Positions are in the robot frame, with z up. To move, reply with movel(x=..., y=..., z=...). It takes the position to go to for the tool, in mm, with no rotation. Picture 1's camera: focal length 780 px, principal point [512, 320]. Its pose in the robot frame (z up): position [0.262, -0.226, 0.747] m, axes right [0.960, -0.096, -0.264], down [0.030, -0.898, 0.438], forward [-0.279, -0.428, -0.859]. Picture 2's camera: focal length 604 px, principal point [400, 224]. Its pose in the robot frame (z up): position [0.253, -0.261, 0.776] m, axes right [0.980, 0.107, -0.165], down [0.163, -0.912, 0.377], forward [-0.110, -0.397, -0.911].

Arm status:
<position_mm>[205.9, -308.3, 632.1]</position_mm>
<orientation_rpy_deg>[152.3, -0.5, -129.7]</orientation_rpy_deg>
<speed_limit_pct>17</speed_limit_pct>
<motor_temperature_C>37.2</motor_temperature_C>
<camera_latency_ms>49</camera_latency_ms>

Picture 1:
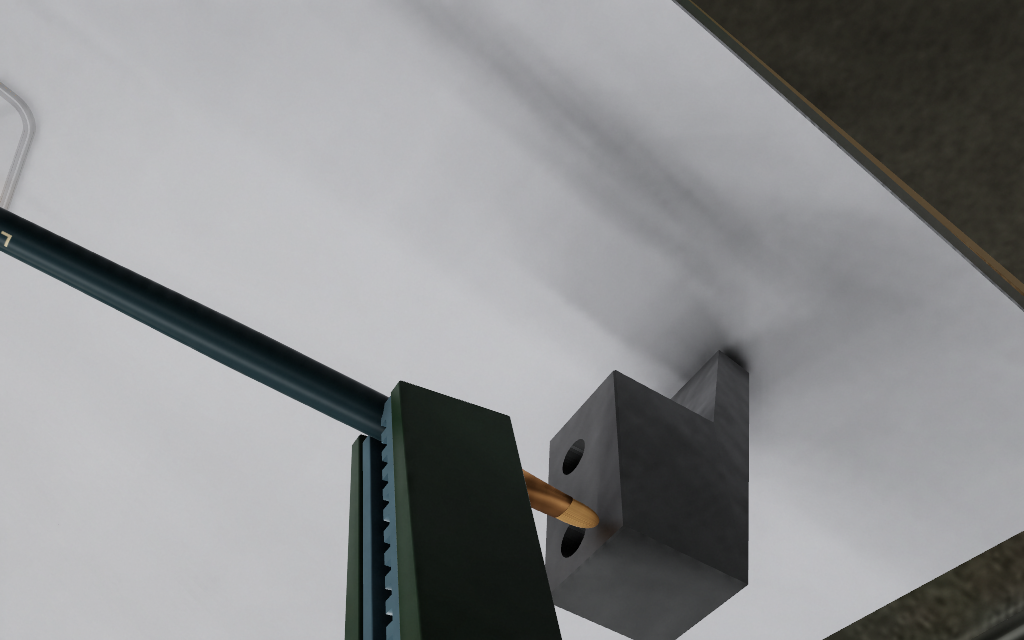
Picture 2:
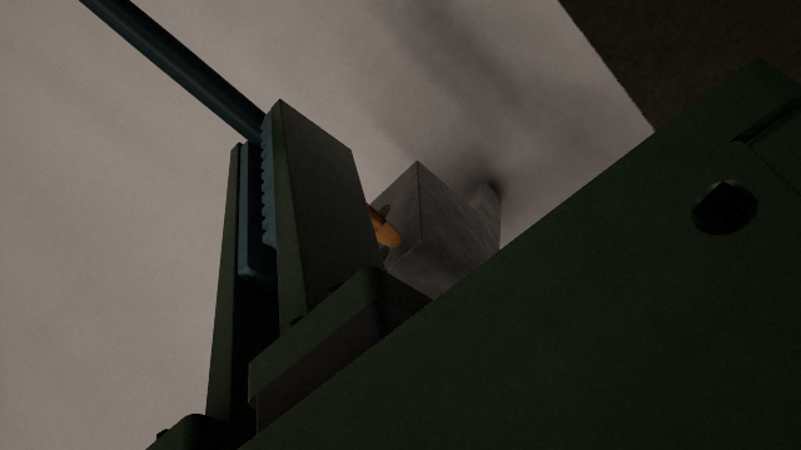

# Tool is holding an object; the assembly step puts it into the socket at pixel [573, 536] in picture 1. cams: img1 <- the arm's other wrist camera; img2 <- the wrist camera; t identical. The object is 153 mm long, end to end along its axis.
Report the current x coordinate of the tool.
205.9

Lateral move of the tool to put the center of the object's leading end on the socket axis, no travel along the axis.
movel(x=199.5, y=-315.1, z=628.7)
